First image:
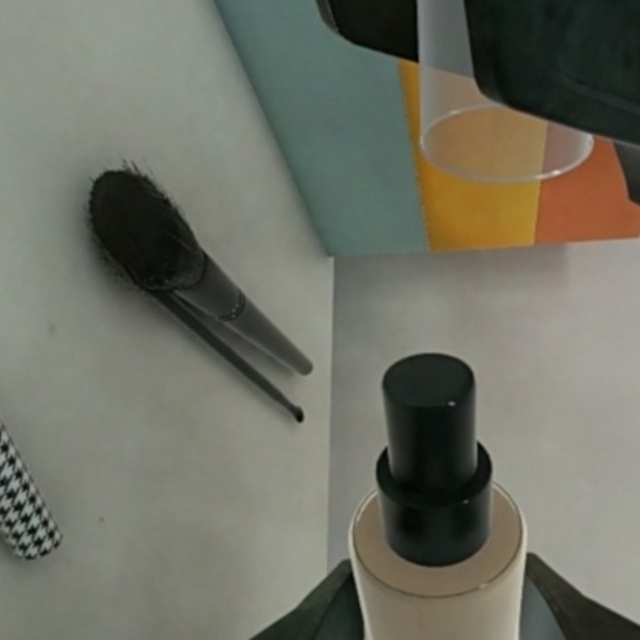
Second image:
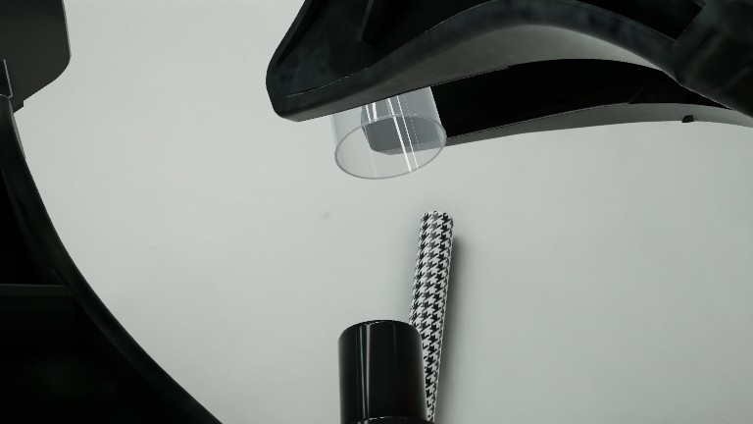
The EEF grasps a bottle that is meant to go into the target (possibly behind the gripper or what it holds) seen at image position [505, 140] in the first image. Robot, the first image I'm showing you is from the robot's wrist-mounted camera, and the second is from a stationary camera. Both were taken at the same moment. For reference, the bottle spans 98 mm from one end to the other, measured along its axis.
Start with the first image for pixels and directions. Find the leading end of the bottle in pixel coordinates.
(428, 375)
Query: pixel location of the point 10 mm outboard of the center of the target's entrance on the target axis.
(501, 211)
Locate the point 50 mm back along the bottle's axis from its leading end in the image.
(439, 560)
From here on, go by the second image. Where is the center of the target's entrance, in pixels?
(390, 148)
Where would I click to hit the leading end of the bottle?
(379, 335)
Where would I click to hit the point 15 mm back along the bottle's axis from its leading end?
(383, 408)
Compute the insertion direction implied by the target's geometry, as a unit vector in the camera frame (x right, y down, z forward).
[-0.19, -0.85, 0.49]
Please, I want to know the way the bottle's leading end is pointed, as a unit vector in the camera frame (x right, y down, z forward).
[-0.05, -0.86, 0.51]
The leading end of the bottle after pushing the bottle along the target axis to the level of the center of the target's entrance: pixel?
(347, 185)
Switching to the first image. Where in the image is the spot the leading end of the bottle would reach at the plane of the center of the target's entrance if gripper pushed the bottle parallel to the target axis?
(415, 174)
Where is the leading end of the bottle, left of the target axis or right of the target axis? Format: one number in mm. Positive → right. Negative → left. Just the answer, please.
-11.4
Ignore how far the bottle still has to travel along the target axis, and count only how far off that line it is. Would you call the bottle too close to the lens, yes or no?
Yes
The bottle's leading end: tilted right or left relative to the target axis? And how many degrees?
Left, 0.5 degrees
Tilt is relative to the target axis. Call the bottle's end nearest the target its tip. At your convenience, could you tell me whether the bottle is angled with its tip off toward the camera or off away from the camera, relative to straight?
Away
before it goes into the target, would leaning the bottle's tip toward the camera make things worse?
no
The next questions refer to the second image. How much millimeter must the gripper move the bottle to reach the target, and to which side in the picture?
10.2 mm to the right
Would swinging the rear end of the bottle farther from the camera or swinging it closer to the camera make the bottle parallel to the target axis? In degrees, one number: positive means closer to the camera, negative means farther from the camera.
-1.6
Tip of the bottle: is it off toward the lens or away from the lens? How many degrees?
Away from the lens, 1.6°
